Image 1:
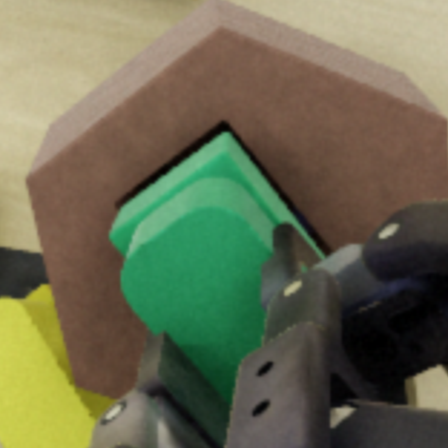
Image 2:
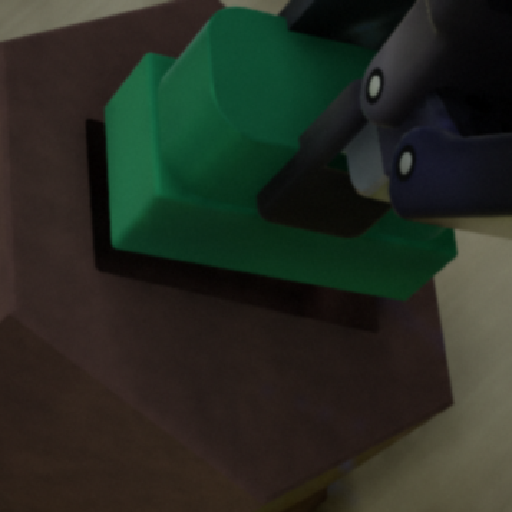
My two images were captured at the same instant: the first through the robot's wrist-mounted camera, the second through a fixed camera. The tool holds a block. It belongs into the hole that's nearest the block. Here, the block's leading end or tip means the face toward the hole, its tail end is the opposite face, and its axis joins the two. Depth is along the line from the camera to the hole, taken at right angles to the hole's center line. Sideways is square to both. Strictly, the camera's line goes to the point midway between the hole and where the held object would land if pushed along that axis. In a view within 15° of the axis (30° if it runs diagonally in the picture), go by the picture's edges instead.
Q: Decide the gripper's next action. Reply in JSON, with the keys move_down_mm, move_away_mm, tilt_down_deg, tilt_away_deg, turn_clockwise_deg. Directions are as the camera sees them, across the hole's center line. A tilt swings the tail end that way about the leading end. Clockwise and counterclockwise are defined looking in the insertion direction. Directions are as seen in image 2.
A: {"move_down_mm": 0.6, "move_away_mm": 0.2, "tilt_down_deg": 4, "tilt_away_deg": 5, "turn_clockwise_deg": -1}
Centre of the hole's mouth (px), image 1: (253, 261)
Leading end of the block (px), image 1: (255, 275)
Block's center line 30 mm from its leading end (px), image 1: (256, 330)
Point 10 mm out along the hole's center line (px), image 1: (256, 280)
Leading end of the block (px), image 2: (259, 204)
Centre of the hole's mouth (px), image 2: (236, 228)
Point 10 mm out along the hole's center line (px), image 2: (264, 204)
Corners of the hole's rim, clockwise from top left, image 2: (84, 117), (359, 192), (379, 334), (94, 270)
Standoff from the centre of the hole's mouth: 9.1 mm
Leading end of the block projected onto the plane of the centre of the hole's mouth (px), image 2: (233, 226)
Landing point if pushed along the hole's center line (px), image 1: (252, 259)
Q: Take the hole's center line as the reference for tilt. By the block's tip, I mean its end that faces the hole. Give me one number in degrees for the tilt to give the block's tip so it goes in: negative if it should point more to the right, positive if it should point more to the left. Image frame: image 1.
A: +3°
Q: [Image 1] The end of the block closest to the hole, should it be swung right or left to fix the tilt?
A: It should be swung left.
